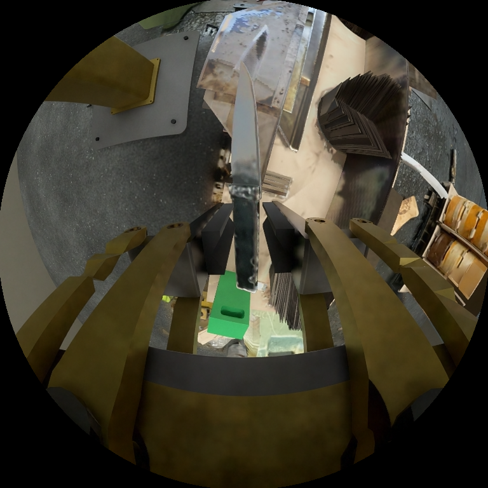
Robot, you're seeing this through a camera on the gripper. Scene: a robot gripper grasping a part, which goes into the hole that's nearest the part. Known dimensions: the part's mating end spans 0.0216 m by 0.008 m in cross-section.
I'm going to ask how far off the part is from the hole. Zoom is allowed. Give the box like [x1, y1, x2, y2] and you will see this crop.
[170, 200, 300, 330]
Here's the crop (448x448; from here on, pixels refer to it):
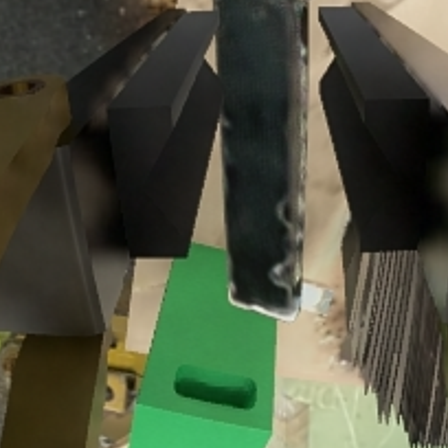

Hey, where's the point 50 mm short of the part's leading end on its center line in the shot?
[262, 159]

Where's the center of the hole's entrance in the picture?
[215, 387]

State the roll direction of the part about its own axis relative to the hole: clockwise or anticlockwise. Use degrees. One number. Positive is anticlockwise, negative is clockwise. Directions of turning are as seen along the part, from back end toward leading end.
-24

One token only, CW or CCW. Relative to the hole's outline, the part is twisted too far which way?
CW

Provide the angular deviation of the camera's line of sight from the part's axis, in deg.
47 degrees

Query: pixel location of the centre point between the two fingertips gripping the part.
[270, 53]

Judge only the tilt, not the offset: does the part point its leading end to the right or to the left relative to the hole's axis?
right

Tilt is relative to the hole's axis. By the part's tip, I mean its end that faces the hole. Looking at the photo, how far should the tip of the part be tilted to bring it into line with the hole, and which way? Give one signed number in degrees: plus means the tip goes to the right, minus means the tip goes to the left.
-15°

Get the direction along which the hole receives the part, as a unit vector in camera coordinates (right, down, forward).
[-0.24, 0.84, 0.48]

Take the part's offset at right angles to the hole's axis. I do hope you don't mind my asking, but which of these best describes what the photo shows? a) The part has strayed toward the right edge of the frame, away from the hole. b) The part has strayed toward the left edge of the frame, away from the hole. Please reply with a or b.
a

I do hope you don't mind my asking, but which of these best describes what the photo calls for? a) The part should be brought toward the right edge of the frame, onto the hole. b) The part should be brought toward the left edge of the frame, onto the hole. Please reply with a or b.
b

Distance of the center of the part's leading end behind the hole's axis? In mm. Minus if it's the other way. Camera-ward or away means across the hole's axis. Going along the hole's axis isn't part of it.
5

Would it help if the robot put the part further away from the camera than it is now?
No

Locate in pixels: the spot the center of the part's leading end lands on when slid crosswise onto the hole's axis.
[240, 313]

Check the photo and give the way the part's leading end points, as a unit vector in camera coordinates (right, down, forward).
[0.02, 0.88, 0.47]

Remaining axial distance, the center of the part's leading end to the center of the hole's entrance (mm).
36 mm

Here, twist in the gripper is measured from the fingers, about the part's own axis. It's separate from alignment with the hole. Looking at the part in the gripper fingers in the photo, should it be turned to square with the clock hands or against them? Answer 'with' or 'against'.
against

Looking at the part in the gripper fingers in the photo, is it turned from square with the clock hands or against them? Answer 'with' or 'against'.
with

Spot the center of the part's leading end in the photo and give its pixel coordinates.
[265, 309]

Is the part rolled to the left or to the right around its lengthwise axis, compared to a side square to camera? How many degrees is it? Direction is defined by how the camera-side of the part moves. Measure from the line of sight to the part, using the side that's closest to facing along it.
left, 27 degrees

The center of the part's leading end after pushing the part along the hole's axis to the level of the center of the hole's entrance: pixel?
[237, 382]
